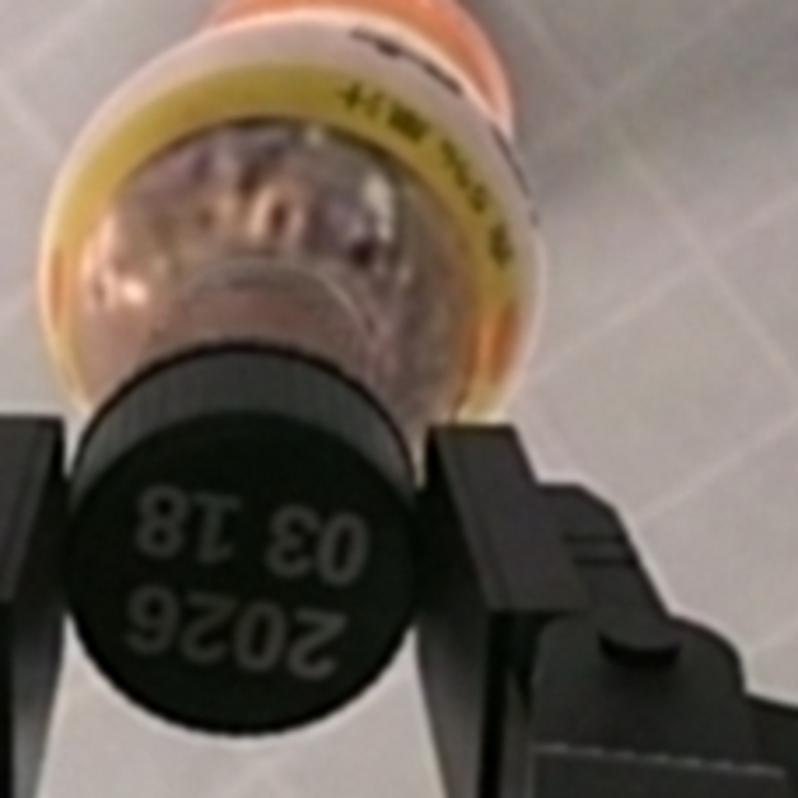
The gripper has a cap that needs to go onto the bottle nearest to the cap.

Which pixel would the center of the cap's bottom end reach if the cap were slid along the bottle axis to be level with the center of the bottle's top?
(273, 393)

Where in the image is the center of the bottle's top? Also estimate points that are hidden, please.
(245, 412)

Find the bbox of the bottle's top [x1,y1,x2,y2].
[126, 296, 364, 524]

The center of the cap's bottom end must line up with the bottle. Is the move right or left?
left

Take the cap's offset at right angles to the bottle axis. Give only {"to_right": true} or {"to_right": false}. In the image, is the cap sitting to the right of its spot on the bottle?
{"to_right": true}

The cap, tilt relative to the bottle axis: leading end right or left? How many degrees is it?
6° left

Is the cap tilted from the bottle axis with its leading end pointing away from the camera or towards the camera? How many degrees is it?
2° towards

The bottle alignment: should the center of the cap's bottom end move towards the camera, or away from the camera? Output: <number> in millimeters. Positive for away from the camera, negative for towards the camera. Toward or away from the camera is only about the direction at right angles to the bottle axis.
2.9

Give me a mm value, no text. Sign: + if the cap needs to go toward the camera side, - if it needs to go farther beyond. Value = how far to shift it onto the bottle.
-2.9

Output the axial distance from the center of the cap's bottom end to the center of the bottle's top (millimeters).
33.6

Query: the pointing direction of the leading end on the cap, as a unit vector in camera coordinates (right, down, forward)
[-0.01, -0.33, 0.94]

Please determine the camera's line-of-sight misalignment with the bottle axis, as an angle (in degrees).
18

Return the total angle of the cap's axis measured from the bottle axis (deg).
7
